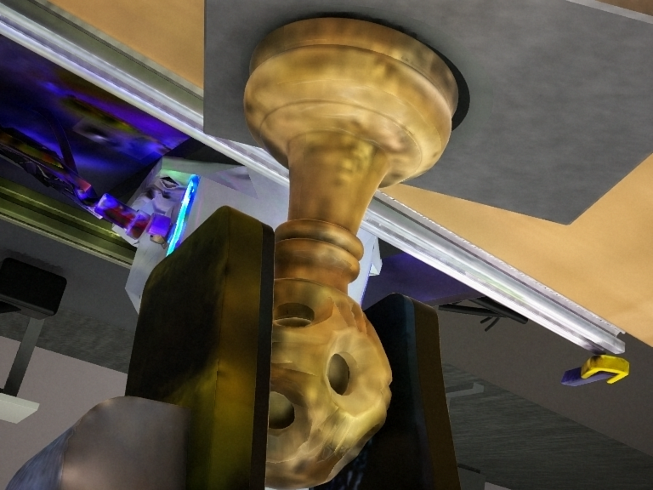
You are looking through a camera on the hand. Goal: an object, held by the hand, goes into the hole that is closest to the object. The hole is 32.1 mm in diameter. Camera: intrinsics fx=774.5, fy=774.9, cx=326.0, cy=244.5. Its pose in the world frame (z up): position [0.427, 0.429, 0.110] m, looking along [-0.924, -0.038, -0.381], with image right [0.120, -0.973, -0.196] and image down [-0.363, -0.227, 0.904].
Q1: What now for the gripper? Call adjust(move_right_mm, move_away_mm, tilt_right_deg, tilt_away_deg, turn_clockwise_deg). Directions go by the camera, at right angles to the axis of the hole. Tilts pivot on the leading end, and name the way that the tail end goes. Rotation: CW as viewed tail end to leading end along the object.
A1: adjust(1.8, 2.5, 0, 1, 0)
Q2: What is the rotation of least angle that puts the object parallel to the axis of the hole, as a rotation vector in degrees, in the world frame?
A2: [0, -1, 0]
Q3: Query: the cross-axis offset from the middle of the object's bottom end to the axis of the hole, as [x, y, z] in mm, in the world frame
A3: [-2.4, -1.9, 0.0]
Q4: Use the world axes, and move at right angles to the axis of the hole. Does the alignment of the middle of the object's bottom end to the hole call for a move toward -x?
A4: yes
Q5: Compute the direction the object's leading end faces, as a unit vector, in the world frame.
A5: [-0.01, 0.01, -1.00]
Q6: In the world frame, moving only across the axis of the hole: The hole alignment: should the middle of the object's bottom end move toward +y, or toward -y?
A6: -y
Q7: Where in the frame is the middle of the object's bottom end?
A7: (353, 86)
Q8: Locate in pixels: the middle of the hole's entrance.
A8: (364, 92)
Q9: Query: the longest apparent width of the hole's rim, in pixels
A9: 211 px
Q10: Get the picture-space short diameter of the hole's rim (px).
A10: 120 px
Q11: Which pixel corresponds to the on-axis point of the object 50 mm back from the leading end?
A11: (284, 415)
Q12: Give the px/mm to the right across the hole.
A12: 6.5
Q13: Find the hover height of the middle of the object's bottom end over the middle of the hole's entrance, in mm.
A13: 1.0 mm
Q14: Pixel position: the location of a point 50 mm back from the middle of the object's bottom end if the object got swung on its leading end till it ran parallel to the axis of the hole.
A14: (280, 415)
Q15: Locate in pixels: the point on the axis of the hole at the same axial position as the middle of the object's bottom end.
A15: (363, 97)
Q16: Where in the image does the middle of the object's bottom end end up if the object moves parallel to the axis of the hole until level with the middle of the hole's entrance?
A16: (354, 80)
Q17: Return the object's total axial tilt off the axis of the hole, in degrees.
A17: 1°
